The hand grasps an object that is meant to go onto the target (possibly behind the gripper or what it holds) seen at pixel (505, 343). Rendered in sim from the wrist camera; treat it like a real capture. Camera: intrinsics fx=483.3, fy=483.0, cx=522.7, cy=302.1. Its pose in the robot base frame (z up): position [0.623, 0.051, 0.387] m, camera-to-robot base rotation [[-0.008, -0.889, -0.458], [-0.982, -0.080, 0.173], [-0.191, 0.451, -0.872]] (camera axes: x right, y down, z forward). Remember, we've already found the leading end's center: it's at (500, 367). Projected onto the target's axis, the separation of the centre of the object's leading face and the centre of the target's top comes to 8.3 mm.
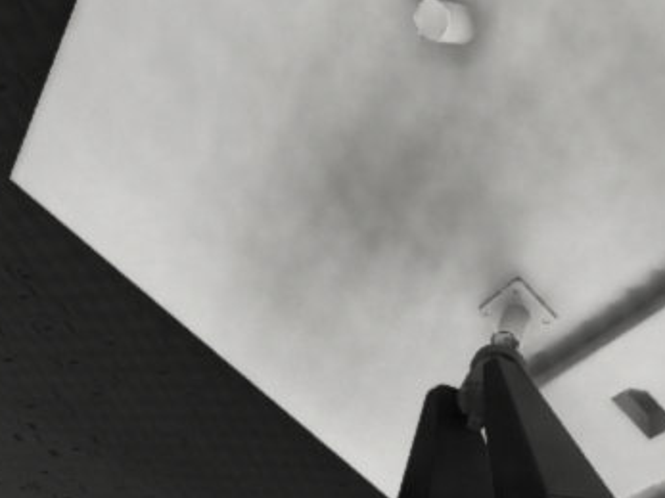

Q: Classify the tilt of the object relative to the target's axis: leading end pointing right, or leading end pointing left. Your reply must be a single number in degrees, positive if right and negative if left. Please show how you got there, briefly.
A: Leading end at (500, 367)
20 mm back along its center line: (478, 418)
If it were straight, that would be at (479, 419)
The difference has a component of 1.3 px left
At about 4.58 px/mm, that's 1.3 / 4.58 = 0.3 mm
Its rear end leans asin(0.3 / 20) = 1° that way, so its leading end points right
Answer: +1
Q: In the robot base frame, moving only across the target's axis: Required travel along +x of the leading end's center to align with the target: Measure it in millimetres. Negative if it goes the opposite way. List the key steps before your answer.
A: Move right ≈ -1.3 mm, along [-0.35, -0.94, 0.00]
Move farther from the camera ≈ -1.7 mm, along [-0.94, 0.35, 0.00]
x: -1.3 × -0.35 + -1.7 × -0.94 = 2.1 mm
Answer: +2.1
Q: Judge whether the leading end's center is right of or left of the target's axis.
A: right
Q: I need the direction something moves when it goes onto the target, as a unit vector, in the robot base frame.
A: [0.00, 0.00, -1.00]
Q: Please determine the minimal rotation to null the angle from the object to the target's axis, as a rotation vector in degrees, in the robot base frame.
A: [1, -1, 0]
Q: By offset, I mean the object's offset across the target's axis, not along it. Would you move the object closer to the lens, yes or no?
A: Yes
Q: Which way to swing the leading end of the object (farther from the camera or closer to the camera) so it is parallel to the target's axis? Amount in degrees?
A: closer, 1 degree
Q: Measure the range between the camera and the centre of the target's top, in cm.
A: 13.0 cm
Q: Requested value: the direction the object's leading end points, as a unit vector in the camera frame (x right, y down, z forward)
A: [0.20, -0.44, 0.88]
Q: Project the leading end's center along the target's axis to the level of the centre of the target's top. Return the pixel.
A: (507, 350)
